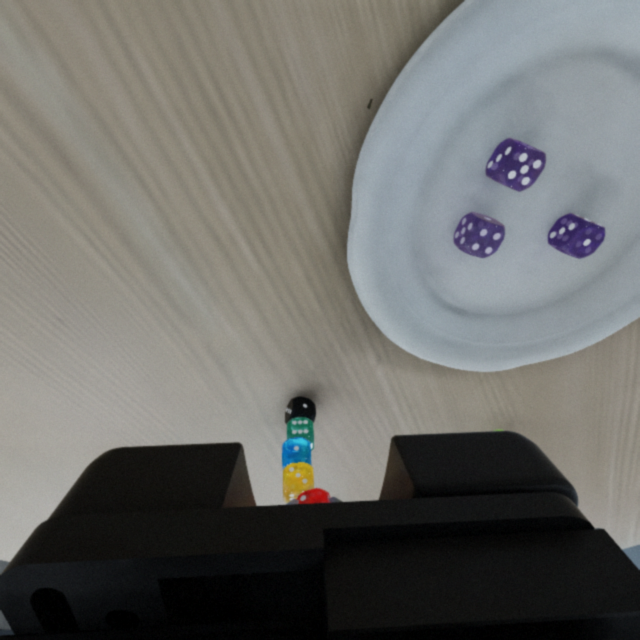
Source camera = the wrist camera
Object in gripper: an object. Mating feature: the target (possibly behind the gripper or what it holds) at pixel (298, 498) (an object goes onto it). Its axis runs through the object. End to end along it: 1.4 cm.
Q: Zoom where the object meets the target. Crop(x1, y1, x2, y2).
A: crop(250, 440, 350, 540)
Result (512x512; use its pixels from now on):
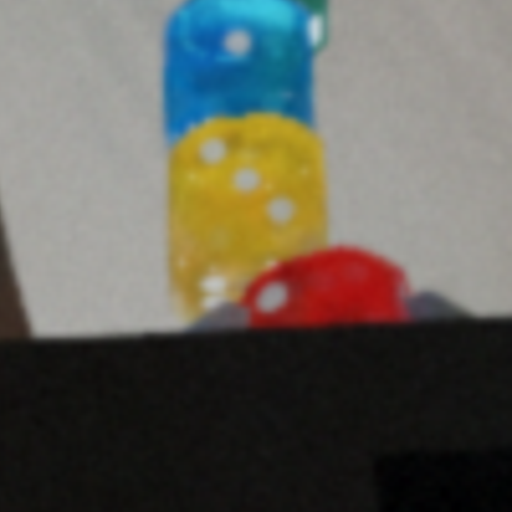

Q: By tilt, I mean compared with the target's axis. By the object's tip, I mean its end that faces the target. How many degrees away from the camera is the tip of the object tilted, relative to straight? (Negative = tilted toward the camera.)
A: 12°

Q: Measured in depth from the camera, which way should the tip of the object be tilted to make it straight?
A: Toward the camera

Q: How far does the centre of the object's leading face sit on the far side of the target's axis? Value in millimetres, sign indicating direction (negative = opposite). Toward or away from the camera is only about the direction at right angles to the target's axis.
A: -6

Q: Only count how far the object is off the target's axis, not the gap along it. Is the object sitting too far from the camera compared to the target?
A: No
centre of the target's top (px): [250, 300]
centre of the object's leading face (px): [332, 305]
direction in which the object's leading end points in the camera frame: [-0.05, -0.38, 0.92]
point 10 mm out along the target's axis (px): [252, 420]
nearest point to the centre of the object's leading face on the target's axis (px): [251, 348]
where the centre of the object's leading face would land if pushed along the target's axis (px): [329, 257]
